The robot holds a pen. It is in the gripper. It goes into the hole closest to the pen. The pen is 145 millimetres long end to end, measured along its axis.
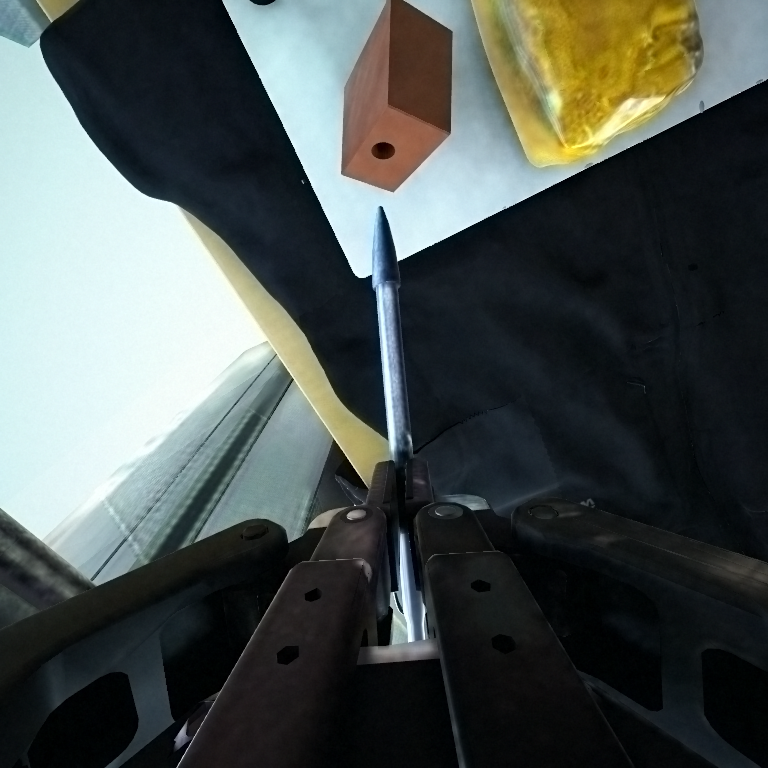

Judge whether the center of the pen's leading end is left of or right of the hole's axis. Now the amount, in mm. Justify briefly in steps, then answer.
Leading end at (380, 207), hole at (383, 151)
Gap along the axis ≈ 25.0 mm
Pushed straight in, it lands at (382, 140)
Its miss has a component of 1.3 px left
Scale that way ≈ 2.73 px/mm
Offset = 1.3 / 2.73 = 0.5 mm
Final answer: 0.5 mm left

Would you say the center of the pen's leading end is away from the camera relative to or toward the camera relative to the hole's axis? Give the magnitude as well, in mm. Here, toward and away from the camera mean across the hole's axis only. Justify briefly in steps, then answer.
Leading end at (380, 207), hole at (383, 151)
Gap along the axis ≈ 25.0 mm
Pushed straight in, it lands at (382, 140)
Its miss has a component of 10.7 px toward the camera
Scale that way ≈ 1.94 px/mm
Offset = 10.7 / 1.94 = 5.5 mm
Final answer: 5.5 mm toward

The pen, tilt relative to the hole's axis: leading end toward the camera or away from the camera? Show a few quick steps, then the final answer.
Leading end at (380, 207)
50 mm back along its center line: (391, 345)
If it were straight, that would be at (375, 347)
The difference has a component of 1.9 px toward the camera
At about 0.49 px/mm, that's 1.9 / 0.49 = 3.9 mm
Its rear end leans asin(3.9 / 50) = 4° that way, so its leading end points away from the camera
Final answer: away

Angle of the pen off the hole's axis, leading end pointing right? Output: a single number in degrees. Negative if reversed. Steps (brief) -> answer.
Leading end at (380, 207)
50 mm back along its center line: (391, 345)
If it were straight, that would be at (375, 347)
The difference has a component of 15.6 px right
At about 2.94 px/mm, that's 15.6 / 2.94 = 5.3 mm
Its rear end leans asin(5.3 / 50) = 6° that way, so its leading end points left
Final answer: -6

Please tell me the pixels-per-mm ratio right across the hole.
2.7

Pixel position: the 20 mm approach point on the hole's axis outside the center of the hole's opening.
(381, 202)

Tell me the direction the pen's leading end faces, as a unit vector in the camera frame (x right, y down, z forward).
[-0.08, -0.99, 0.14]
